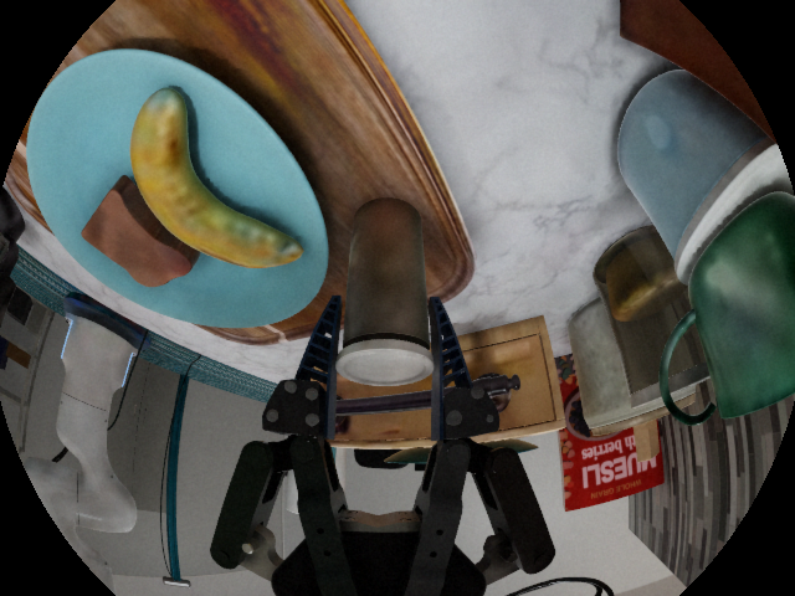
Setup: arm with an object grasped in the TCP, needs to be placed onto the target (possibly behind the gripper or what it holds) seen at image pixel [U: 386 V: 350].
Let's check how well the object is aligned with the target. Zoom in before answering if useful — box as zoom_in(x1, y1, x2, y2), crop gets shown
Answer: zoom_in(330, 250, 500, 420)
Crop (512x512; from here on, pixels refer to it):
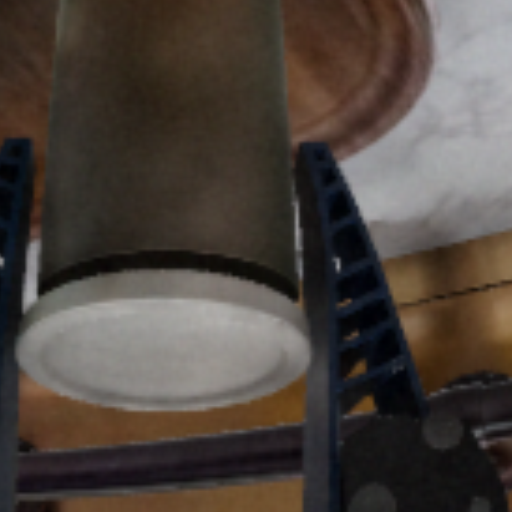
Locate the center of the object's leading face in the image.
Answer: [164, 334]
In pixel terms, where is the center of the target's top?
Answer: [167, 304]
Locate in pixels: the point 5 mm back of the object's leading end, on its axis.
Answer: [163, 366]
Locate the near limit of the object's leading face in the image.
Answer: [164, 266]
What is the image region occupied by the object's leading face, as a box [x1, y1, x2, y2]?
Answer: [19, 267, 309, 383]
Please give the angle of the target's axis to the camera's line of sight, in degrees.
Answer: 69.7°
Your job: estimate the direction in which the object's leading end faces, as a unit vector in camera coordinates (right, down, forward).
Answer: [-0.01, -0.81, 0.59]
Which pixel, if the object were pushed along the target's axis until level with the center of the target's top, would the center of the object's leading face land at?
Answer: [164, 305]
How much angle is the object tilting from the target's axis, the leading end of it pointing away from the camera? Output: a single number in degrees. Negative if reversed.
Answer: 5.2
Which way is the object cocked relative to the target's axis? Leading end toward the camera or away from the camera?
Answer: away
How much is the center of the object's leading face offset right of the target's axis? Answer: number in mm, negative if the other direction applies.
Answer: -1
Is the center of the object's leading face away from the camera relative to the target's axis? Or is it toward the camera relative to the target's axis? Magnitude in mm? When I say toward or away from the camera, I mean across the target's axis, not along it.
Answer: 0 mm
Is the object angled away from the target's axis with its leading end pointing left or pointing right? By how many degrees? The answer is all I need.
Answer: right, 0.5°
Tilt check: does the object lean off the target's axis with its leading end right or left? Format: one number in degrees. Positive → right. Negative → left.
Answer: 0.5
